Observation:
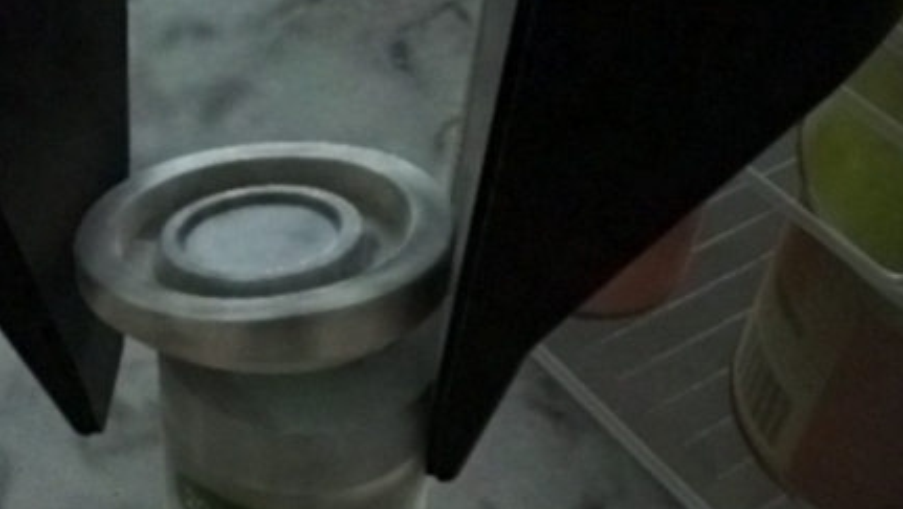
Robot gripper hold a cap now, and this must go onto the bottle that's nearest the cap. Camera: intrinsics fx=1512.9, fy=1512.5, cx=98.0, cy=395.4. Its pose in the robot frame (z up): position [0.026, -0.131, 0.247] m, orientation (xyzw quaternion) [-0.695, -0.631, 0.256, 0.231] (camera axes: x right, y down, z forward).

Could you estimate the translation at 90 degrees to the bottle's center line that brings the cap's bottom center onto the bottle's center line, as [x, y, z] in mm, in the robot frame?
[0.3, 3.7, 0.0]
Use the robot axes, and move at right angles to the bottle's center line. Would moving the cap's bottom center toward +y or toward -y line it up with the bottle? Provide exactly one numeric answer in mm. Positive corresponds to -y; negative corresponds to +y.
-3.7
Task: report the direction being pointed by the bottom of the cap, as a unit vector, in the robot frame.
[0.22, -0.02, -0.98]
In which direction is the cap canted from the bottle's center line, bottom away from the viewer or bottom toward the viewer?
toward
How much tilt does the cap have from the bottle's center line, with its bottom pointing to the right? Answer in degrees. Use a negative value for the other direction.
1.0
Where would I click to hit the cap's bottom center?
[263, 283]
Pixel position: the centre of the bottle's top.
[302, 319]
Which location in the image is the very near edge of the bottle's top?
[298, 434]
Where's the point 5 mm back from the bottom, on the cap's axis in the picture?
[264, 237]
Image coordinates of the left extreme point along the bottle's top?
[155, 314]
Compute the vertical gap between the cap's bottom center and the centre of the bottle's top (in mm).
5.0 mm
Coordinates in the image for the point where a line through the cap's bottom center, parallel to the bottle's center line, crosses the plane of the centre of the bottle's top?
[262, 320]
